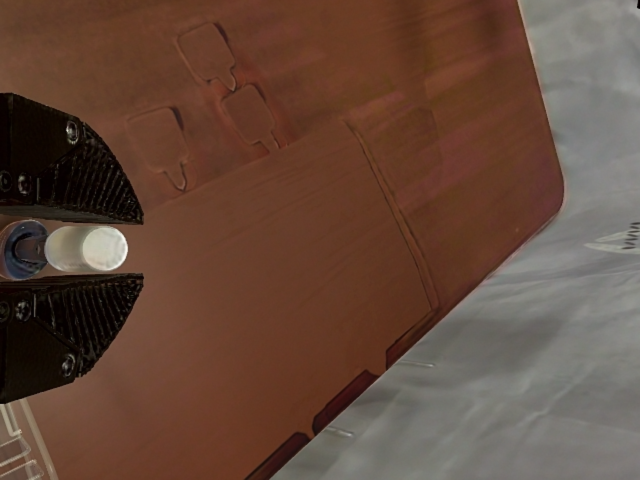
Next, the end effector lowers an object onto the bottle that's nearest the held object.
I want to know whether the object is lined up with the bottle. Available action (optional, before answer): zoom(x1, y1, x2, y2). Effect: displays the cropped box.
zoom(0, 180, 150, 330)
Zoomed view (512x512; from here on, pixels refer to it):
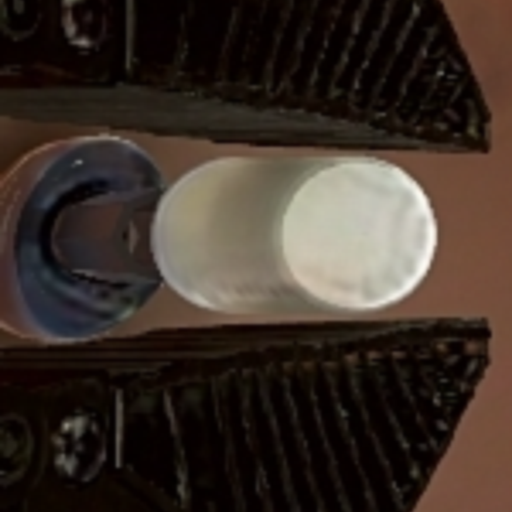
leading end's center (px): (236, 234)
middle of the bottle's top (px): (165, 235)
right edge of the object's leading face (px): (317, 235)
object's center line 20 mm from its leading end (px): (287, 235)
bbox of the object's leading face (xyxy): [150, 157, 317, 312]
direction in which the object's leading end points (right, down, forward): [-0.63, 0.01, 0.78]
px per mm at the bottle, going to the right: 8.1
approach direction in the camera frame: [-0.63, 0.02, 0.78]
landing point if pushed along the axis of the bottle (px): (129, 238)

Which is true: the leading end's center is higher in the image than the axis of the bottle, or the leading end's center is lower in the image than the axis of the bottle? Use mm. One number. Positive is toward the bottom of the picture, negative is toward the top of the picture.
0.4
